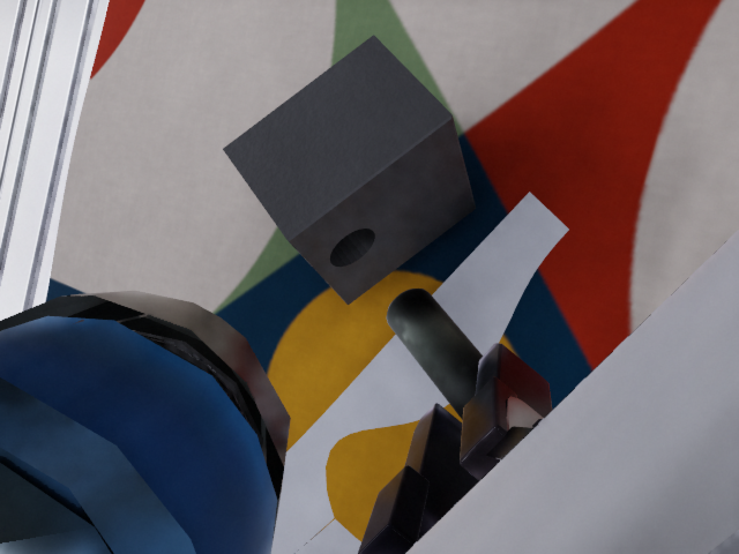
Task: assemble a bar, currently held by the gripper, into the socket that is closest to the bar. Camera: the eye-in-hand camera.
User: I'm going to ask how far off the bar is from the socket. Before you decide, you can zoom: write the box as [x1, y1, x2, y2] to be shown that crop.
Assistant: [280, 150, 560, 430]
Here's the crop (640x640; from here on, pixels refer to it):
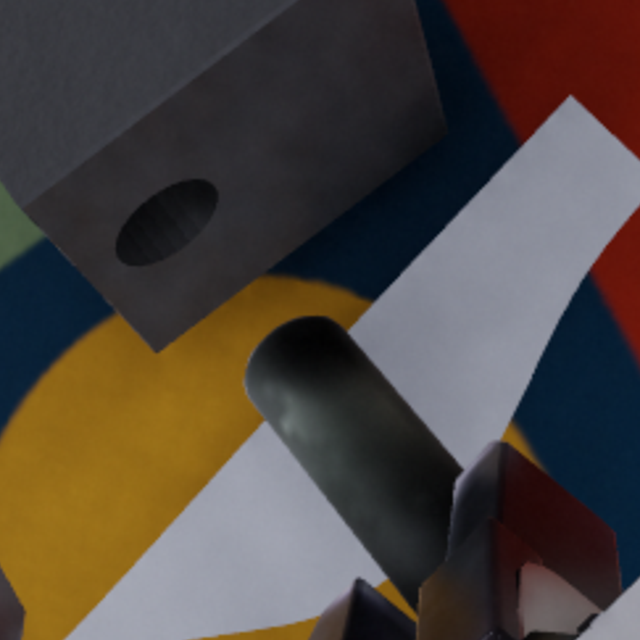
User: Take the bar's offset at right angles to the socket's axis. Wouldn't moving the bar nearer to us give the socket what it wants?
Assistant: Yes
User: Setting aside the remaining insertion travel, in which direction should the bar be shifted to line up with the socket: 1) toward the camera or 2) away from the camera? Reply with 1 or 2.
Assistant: 1
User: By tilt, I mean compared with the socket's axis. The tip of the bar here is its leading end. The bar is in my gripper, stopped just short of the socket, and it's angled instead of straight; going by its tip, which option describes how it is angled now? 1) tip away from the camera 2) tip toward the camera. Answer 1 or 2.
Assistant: 1
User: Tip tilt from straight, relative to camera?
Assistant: 5° away from the camera.
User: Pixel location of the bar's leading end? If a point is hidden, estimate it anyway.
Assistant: [277, 340]
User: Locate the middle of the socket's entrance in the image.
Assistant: [167, 223]
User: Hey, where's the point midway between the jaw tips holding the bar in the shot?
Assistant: [463, 571]
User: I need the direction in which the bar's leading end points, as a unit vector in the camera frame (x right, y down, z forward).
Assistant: [-0.53, -0.67, 0.52]
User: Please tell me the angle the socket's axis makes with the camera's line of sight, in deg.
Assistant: 61
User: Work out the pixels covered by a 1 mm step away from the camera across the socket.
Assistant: 3.5
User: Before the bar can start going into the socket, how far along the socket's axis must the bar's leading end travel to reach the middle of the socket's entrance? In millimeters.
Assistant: 22.9 mm
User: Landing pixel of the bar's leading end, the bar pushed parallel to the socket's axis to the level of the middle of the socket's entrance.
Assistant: [183, 219]
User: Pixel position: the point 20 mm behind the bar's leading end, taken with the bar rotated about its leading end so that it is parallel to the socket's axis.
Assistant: [367, 456]
